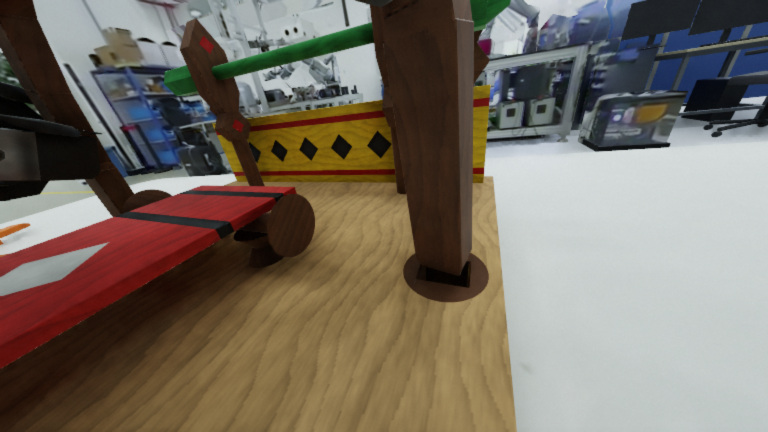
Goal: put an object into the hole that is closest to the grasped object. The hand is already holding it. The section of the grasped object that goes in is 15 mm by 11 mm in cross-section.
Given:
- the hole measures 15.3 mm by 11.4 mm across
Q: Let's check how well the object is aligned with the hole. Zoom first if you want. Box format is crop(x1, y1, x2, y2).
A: crop(350, 70, 610, 330)
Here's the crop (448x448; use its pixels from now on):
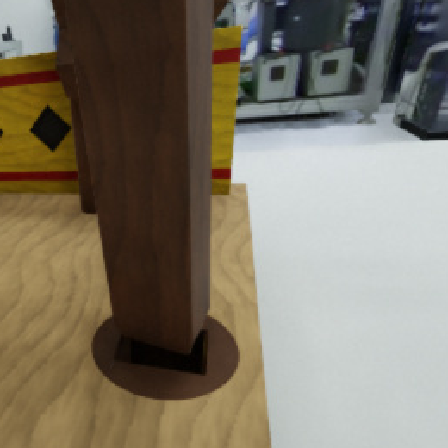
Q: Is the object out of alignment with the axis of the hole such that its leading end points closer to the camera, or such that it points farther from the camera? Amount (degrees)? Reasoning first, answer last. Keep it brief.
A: If it were straight, the object would be seen about 51° from end-on
It's seen about 47° from end-on
Its upper end leans 51 - 47 = 4° closer to the camera, so its leading end points farther from the camera
=> farther, 4 degrees
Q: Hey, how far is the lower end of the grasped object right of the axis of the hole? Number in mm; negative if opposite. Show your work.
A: Leading end at (162,331), hole at (162,344)
Gap along the axis ≈ 3.4 mm
Pushed straight in, it lands at (162,344)
Its miss has a component of 0.6 px right
Scale that way ≈ 5.21 px/mm
Offset = 0.6 / 5.21 = 0.1 mm
=> 0.1
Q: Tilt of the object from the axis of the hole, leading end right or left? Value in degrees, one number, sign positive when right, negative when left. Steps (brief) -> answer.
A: Leading end at (162,331)
50 mm back along its center line: (142,47)
If it were straight, that would be at (160,43)
The difference has a component of 18.0 px left
At about 7.73 px/mm, that's 18.0 / 7.73 = 2.3 mm
Its upper end leans asin(2.3 / 50) = 3° that way, so its leading end points right
=> 3
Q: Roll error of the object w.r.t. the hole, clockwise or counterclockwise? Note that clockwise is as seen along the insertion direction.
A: clockwise
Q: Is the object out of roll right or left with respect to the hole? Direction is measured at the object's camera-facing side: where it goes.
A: left
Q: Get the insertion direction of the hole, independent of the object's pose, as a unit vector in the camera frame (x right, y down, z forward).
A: [0.12, 0.88, 0.45]
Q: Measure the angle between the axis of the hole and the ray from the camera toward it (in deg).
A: 49 degrees
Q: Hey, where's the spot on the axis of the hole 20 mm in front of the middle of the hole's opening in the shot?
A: (161,256)
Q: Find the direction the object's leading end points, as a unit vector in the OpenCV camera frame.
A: [0.19, 0.84, 0.51]
